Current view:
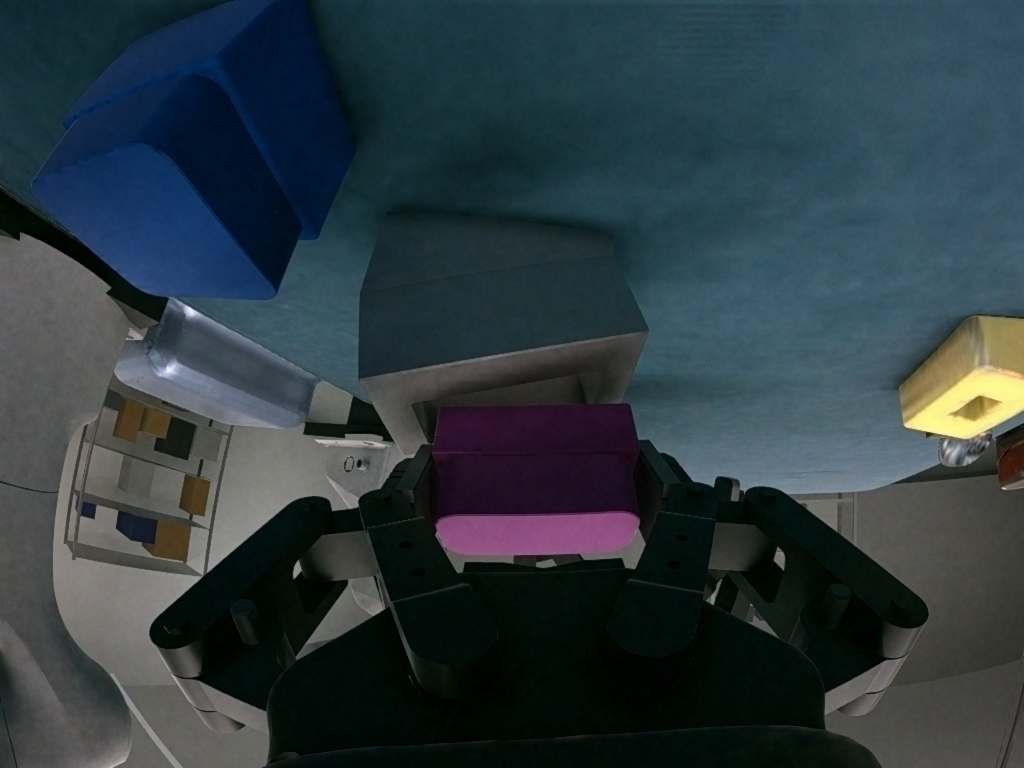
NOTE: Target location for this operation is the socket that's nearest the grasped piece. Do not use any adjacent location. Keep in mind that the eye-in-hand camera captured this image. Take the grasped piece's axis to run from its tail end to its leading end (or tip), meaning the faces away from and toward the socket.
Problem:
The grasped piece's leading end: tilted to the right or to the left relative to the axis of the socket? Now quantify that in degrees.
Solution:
Right, 9°
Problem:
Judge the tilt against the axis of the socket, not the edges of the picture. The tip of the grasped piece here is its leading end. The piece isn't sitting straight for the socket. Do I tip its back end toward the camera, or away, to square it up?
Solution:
Away
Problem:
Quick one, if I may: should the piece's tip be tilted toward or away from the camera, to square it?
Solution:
Toward
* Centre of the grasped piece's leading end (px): [535, 434]
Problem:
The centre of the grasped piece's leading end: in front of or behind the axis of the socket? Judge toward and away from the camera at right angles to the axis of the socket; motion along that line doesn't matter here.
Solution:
Behind
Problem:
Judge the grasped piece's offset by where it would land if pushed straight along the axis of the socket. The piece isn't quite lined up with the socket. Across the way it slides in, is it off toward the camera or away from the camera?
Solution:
away
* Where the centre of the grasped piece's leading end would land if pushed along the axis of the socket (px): [528, 408]
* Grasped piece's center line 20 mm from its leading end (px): [536, 483]
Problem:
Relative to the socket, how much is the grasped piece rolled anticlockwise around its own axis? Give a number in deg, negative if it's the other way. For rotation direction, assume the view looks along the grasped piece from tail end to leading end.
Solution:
0
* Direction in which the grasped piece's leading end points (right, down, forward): [0.01, -0.71, 0.71]
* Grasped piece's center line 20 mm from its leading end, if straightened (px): [548, 488]
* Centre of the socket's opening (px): [509, 410]
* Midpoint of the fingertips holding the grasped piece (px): [535, 471]
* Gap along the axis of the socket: 10.4 mm
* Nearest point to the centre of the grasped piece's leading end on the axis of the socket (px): [515, 436]
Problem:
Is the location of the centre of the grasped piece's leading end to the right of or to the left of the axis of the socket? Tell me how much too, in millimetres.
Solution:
Right, 6.7 mm
